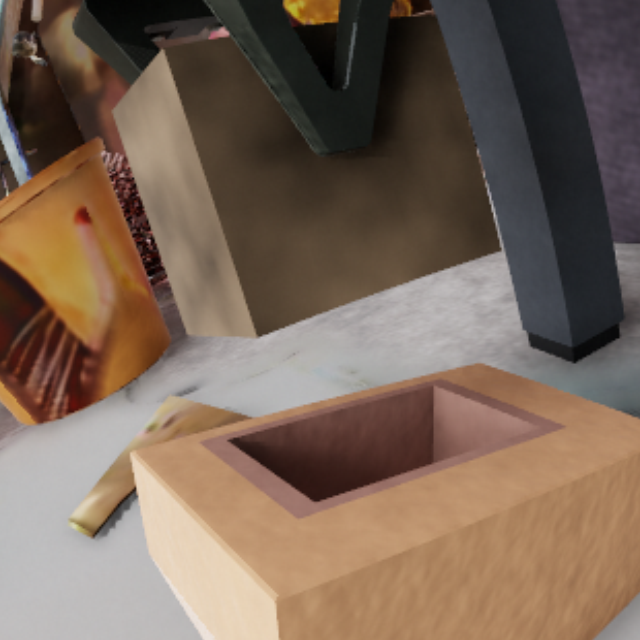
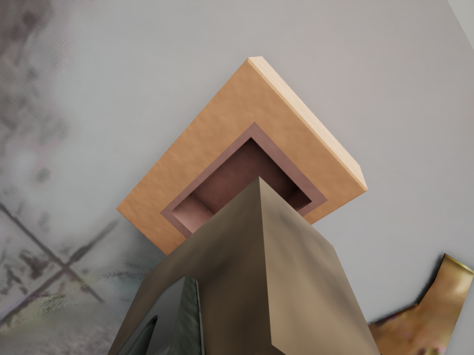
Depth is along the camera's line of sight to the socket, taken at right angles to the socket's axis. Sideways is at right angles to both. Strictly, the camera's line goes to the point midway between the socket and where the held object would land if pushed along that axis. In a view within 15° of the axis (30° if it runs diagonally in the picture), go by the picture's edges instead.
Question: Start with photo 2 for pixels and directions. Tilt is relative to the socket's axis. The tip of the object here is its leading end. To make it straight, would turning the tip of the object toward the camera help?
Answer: Yes
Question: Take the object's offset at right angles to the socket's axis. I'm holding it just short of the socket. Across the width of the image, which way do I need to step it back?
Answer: To the left.
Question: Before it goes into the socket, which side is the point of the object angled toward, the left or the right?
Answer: It's angled toward the left.
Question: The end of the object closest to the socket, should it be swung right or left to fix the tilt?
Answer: It should be swung right.
